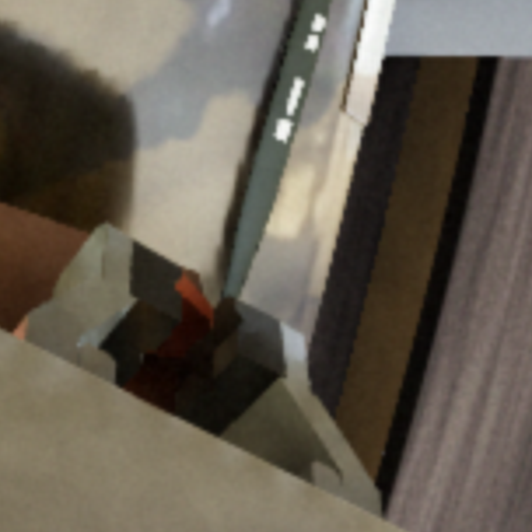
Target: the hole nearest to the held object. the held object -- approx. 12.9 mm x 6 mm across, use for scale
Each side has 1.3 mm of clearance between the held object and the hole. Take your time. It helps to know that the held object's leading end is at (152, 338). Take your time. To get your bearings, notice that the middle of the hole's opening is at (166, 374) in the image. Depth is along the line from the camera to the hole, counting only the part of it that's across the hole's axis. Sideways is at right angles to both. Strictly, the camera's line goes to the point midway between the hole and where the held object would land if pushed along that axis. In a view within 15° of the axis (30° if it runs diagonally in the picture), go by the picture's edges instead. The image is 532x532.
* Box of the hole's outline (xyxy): [125, 348, 205, 400]
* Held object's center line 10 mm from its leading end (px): (182, 300)
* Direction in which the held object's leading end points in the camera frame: [-0.46, 0.63, 0.62]
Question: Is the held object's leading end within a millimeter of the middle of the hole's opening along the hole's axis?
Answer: No
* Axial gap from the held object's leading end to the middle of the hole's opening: 3.0 mm
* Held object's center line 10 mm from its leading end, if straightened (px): (181, 298)
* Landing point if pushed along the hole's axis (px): (144, 349)
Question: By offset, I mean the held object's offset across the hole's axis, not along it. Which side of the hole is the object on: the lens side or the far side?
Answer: the far side
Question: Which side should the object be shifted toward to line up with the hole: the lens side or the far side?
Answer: the lens side
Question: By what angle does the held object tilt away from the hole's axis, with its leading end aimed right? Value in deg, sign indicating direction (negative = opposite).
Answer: -2
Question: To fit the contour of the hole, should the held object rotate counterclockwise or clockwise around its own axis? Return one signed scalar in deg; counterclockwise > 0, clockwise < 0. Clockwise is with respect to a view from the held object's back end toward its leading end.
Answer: 9
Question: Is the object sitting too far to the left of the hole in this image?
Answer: Yes
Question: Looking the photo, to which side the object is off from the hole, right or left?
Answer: Left
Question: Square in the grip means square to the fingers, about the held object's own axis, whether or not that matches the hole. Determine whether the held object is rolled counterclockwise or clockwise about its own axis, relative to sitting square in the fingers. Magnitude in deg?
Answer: Clockwise, 1°
